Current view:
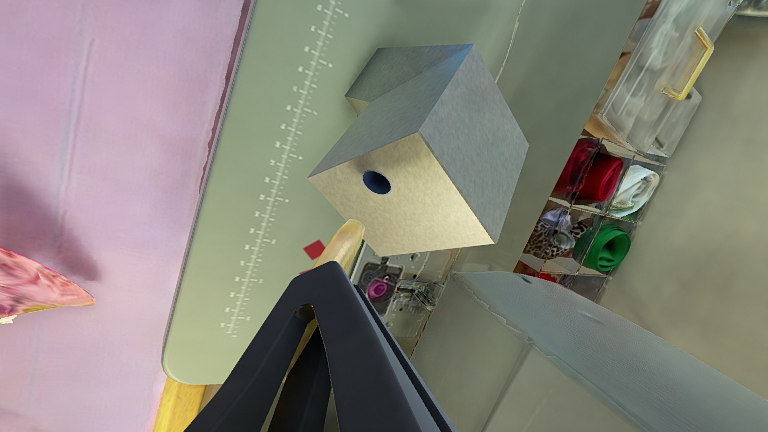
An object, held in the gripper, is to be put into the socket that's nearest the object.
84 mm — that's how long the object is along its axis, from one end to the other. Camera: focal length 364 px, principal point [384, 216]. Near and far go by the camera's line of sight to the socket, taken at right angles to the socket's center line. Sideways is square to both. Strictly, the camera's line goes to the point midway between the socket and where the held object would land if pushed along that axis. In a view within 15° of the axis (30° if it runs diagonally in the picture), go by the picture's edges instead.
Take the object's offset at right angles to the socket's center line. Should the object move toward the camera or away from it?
toward
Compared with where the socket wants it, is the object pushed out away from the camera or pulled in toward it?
Pushed out
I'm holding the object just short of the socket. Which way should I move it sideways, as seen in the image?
Left.
